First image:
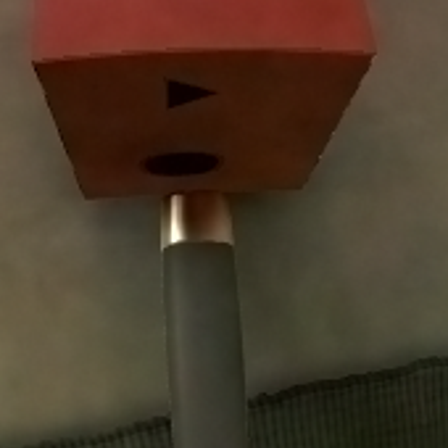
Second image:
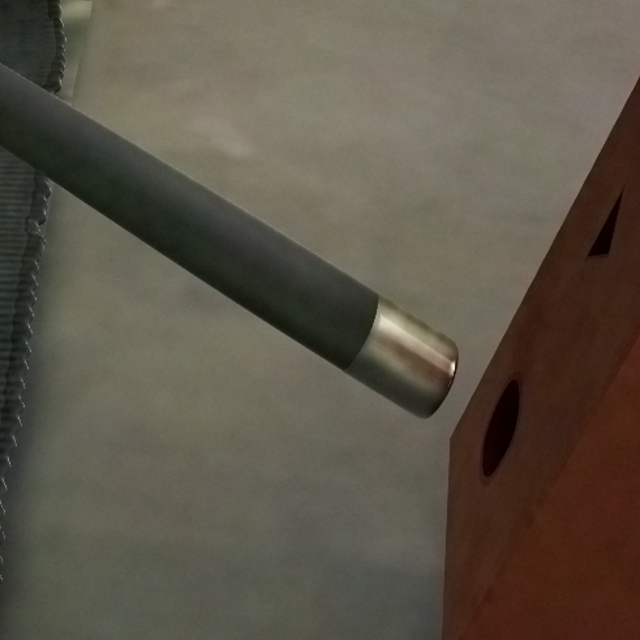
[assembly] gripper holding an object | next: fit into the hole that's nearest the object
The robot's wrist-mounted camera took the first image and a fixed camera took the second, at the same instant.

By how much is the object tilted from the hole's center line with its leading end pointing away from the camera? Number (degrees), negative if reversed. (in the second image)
+4

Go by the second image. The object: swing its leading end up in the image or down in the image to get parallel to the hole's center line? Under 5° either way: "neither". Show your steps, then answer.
Leading end at [441, 382]
50 mm back along its center line: [99, 187]
If it were straight, that would be at [75, 236]
The difference has a component of 54.4 px up in the image
At about 8.02 px/mm, that's 54.4 / 8.02 = 6.8 mm
Its rear end leans asin(6.8 / 50) = 8° that way, so its leading end points down in the image
So: Up

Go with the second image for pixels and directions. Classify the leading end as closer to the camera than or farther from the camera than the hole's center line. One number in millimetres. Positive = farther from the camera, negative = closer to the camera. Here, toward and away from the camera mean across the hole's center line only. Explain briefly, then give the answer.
The second image: leading end at [441, 382], hole at [500, 428]
The first image: leading end at [194, 198], hole at [181, 164]
Let g be the gap along the axis, d the offset away from the second image's camera, and s the offset downward in the second image
s ≈ -2.8 mm
In the second image it looks 9.1 mm out along the axis: 0.98 g + 0.22 d = 9.1
In the first image it looks 2.2 mm across the axis (right is positive): -0.9 d + 0.43 s = 2.2
Solving: g = 10.1 mm, d = -3.8 mm
So: -3.8
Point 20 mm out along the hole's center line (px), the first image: [187, 249]
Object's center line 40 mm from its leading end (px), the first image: [206, 383]
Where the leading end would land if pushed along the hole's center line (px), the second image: [514, 410]
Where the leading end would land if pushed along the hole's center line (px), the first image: [191, 156]
